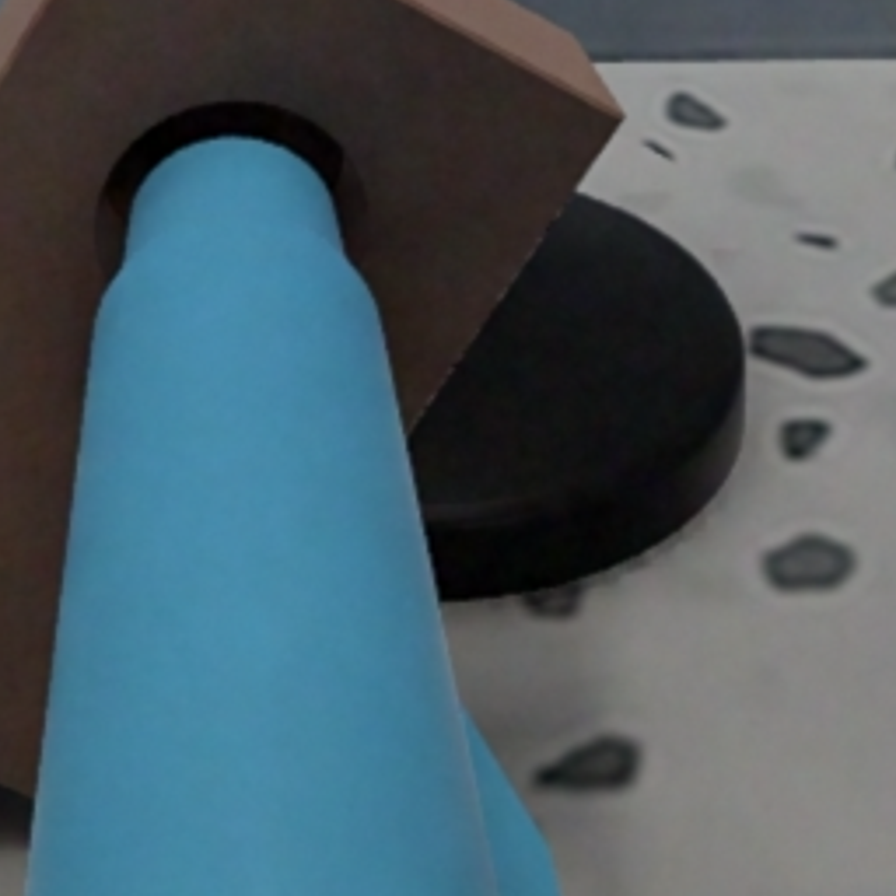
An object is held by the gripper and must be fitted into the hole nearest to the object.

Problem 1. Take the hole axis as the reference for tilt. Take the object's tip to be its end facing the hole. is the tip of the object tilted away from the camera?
no
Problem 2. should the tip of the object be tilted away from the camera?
yes
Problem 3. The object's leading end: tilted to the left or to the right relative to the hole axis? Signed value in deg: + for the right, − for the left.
4
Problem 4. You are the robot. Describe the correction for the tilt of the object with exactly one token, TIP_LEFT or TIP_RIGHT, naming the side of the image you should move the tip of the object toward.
TIP_LEFT
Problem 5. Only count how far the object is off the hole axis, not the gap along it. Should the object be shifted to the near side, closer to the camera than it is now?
No
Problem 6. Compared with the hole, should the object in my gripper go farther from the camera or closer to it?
It should go farther from the camera.
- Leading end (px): [232, 219]
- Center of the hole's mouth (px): [232, 228]
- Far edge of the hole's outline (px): [251, 349]
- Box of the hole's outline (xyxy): [94, 100, 369, 350]
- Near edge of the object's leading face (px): [218, 131]
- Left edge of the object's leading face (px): [131, 232]
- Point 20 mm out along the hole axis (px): [247, 324]
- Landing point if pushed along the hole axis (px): [231, 214]
